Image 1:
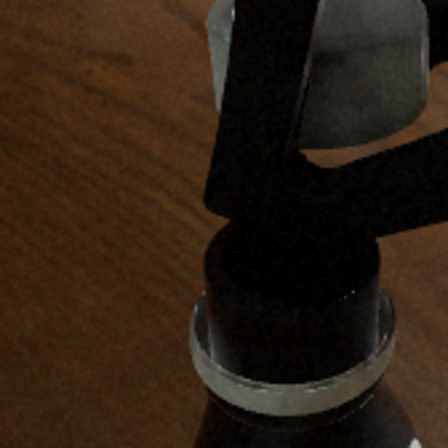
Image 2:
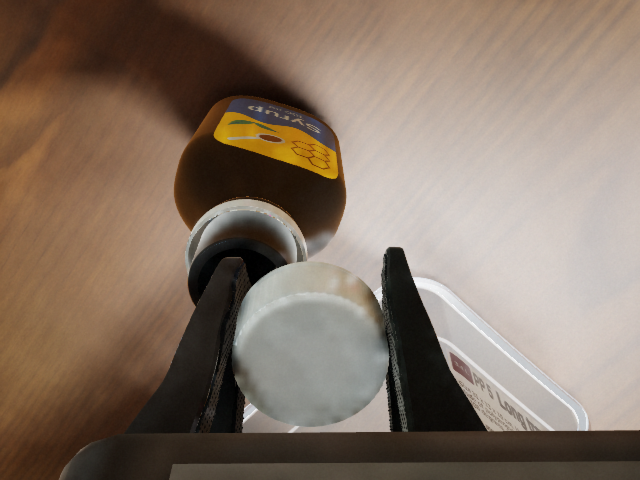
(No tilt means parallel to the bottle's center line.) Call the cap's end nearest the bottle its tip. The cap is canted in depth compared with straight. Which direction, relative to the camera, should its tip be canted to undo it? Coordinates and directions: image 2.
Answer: Toward the camera
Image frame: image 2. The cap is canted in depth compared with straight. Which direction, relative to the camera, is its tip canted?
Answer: Away from the camera
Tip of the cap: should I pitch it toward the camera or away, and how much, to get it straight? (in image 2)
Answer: Toward, 4°
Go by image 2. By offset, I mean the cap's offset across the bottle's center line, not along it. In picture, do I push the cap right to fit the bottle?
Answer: No
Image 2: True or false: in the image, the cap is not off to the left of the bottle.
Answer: True
